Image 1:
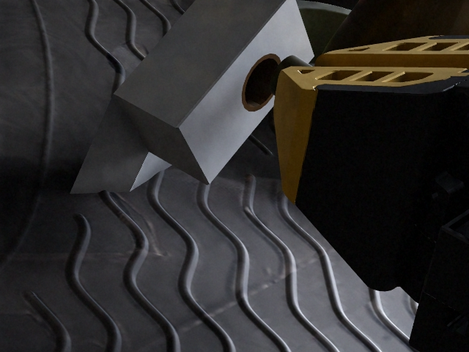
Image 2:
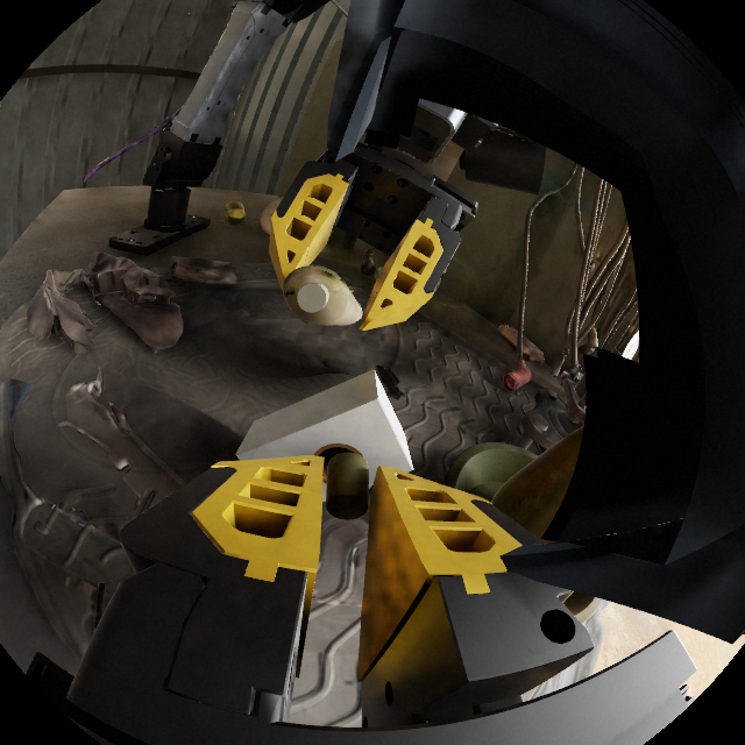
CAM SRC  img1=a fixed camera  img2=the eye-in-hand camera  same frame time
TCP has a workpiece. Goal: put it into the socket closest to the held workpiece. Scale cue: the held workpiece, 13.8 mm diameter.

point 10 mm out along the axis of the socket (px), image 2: (337, 484)
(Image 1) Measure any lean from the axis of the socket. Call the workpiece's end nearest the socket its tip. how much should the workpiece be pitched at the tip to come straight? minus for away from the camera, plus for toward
-3°
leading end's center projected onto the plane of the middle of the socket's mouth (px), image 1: (270, 68)
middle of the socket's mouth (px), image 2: (338, 466)
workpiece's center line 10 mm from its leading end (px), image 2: (347, 488)
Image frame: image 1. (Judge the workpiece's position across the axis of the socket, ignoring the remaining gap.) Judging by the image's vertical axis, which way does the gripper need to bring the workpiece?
Down
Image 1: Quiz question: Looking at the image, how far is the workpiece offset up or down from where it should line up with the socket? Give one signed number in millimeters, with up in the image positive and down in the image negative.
+5.2 mm
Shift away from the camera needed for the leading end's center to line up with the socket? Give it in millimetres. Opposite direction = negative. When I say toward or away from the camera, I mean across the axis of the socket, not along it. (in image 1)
-0.5
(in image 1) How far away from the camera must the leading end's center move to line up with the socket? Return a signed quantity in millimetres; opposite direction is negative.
-0.5
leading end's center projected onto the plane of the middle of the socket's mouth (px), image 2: (348, 457)
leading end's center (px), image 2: (348, 467)
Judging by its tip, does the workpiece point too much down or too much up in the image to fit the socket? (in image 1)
up
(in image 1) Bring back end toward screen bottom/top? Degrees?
Toward screen top, 4°
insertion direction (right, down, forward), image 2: [-0.04, -0.35, 0.94]
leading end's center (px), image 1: (283, 74)
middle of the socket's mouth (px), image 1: (262, 82)
